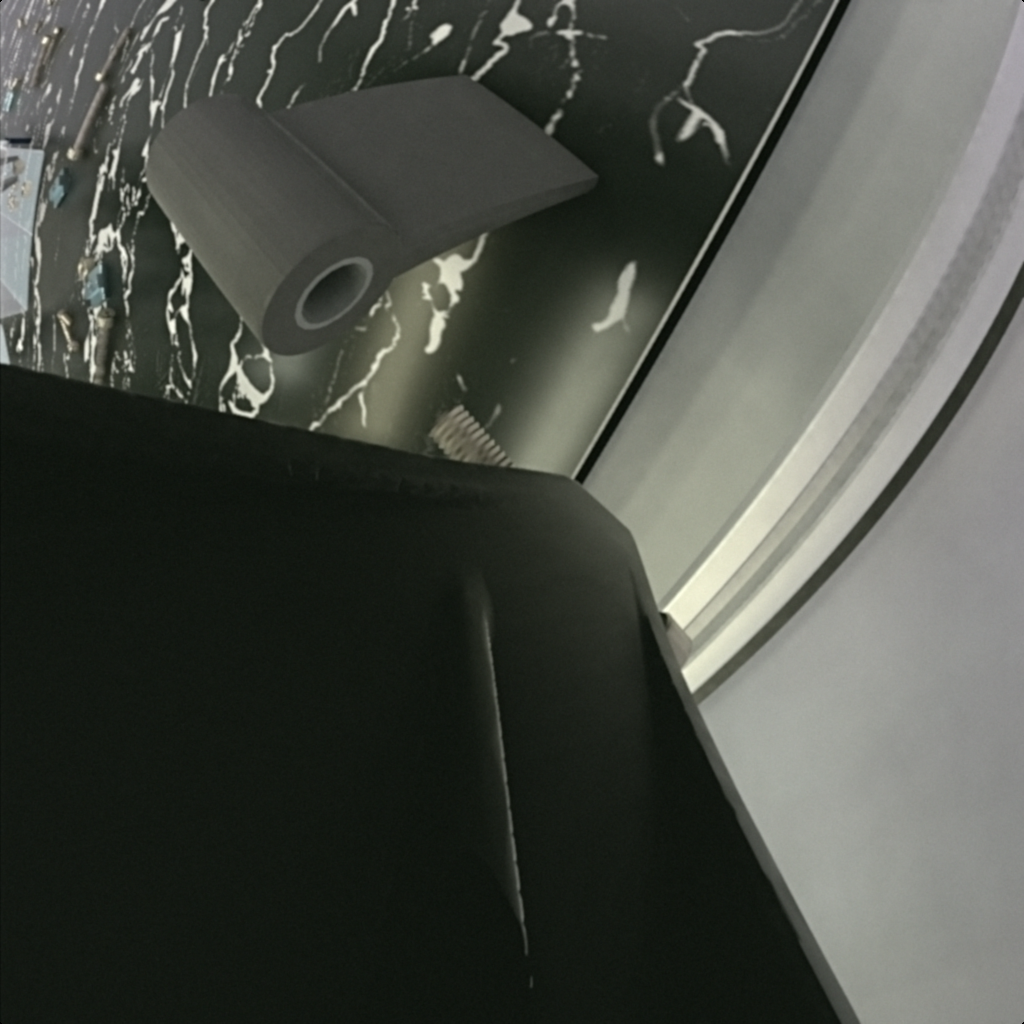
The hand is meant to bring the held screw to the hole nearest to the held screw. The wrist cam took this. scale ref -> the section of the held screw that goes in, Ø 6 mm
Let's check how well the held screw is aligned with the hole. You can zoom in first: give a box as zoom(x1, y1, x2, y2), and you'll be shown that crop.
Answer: zoom(230, 190, 550, 510)
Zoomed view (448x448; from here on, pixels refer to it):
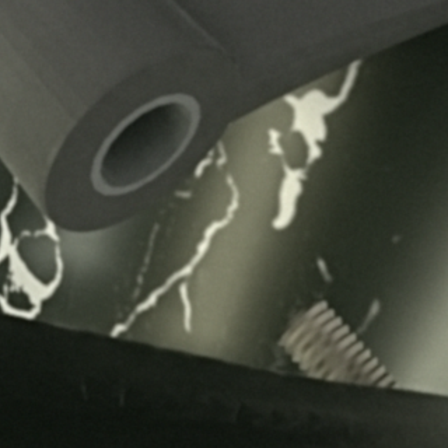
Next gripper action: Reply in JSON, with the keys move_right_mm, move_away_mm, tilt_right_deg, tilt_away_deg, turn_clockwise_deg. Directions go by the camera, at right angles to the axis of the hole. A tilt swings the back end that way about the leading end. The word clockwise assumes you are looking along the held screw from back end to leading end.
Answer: {"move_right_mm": 0.2, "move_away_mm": 1.5, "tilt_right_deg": -1, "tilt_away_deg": -1, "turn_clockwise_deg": 0}
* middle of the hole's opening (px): (146, 146)
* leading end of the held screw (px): (298, 319)
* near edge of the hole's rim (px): (127, 124)
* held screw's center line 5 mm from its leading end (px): (333, 358)
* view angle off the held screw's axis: 80°
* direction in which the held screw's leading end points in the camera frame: [-0.67, -0.74, -0.05]
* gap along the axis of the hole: 2.6 cm
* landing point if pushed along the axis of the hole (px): (140, 141)
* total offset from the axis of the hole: 0.2 cm
